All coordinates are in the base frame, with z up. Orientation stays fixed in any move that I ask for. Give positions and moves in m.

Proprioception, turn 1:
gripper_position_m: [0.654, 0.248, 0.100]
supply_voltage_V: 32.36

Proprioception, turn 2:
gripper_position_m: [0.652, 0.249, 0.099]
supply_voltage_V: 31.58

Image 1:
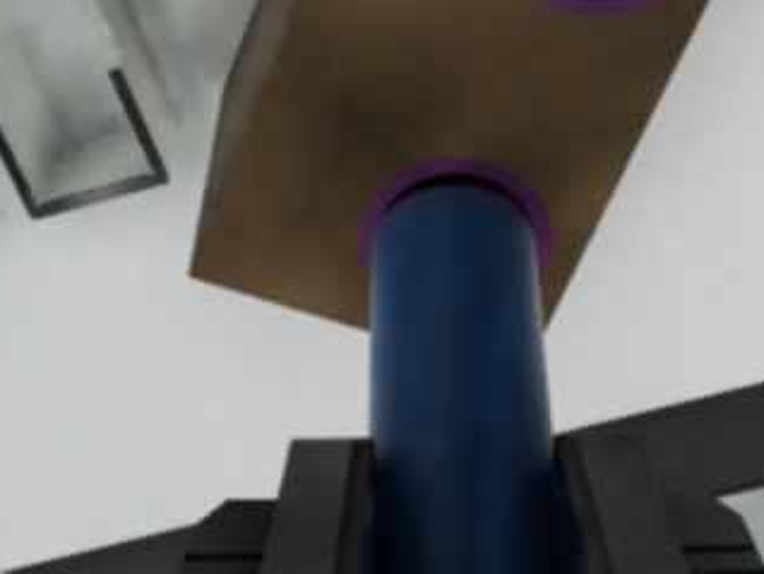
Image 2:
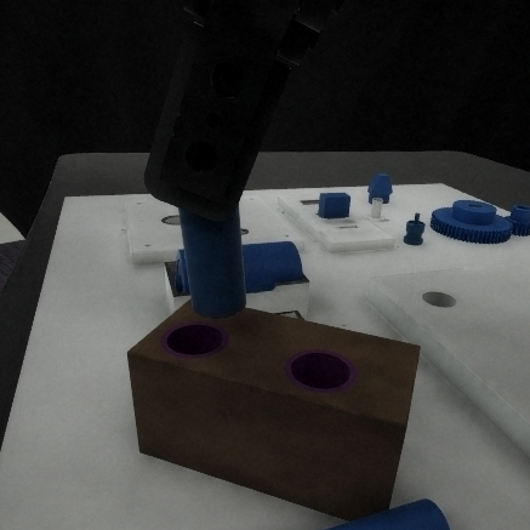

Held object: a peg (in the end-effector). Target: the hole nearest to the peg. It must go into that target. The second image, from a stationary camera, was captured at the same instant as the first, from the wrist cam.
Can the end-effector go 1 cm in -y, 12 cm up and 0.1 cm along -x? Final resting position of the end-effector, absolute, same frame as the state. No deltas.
[0.651, 0.239, 0.219]
